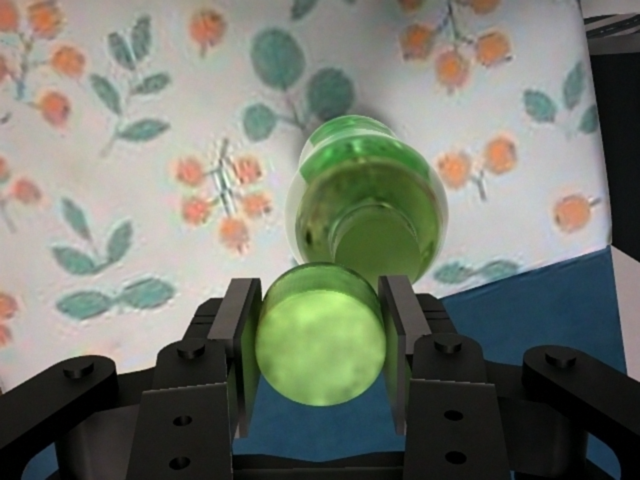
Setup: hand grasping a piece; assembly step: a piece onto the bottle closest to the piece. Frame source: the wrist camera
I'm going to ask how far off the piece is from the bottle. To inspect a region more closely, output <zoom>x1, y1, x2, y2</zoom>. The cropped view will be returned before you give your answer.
<zoom>140, 190, 430, 480</zoom>
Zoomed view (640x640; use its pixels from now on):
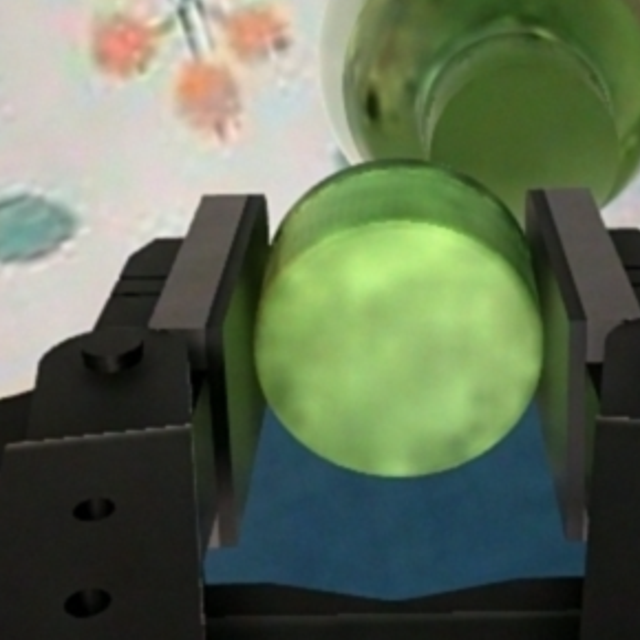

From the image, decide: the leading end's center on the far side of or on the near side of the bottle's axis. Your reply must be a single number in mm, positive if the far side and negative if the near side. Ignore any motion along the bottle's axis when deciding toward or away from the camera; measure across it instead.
3.9

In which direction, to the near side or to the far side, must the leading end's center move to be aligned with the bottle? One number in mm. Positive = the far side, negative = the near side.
-3.9

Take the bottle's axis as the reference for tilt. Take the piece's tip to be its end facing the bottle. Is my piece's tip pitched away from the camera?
No.

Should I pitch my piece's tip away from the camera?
Yes.

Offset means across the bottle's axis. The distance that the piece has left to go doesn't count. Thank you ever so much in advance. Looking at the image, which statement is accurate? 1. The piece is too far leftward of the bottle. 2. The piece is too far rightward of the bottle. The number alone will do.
1

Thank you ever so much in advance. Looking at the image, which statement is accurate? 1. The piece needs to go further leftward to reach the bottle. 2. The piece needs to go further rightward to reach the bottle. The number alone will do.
2

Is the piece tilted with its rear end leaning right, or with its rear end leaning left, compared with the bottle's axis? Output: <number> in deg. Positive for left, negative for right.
0

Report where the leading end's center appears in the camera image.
x=399, y=283

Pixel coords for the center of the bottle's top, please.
x=524, y=156

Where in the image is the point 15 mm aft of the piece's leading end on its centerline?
x=398, y=346

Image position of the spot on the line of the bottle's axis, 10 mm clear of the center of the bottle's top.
x=530, y=179

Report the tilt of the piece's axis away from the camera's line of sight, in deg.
25 deg

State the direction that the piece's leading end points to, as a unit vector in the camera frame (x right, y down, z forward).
[0.01, -0.31, 0.95]

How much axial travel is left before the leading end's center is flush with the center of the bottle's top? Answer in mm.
30.7 mm

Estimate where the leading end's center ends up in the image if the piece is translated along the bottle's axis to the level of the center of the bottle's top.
x=402, y=196
